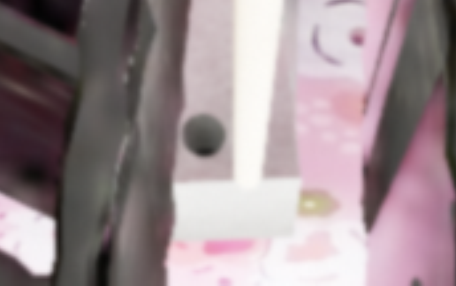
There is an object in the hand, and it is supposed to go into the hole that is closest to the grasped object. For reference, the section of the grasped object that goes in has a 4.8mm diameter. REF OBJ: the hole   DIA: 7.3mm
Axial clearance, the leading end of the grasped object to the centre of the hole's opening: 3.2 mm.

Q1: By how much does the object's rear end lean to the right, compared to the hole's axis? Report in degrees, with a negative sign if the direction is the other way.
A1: 0.6

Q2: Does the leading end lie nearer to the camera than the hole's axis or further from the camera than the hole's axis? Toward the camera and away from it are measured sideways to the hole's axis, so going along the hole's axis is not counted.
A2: nearer

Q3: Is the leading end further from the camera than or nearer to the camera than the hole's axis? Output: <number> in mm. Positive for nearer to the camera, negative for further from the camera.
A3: 7.9

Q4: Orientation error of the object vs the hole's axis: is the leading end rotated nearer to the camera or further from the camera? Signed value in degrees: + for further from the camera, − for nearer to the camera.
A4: 0.1

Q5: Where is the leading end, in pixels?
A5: (247, 177)

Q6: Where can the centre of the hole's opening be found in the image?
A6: (203, 135)

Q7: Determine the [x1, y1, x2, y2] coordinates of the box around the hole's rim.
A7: [181, 113, 225, 156]

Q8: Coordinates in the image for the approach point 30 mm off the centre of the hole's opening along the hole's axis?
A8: (199, 77)

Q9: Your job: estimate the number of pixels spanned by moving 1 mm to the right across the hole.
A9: 5.9

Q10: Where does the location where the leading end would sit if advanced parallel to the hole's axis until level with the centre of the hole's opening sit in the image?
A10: (247, 182)

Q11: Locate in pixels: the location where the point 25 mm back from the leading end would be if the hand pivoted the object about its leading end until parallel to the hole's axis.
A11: (248, 132)

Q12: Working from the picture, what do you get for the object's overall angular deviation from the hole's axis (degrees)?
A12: 0.7
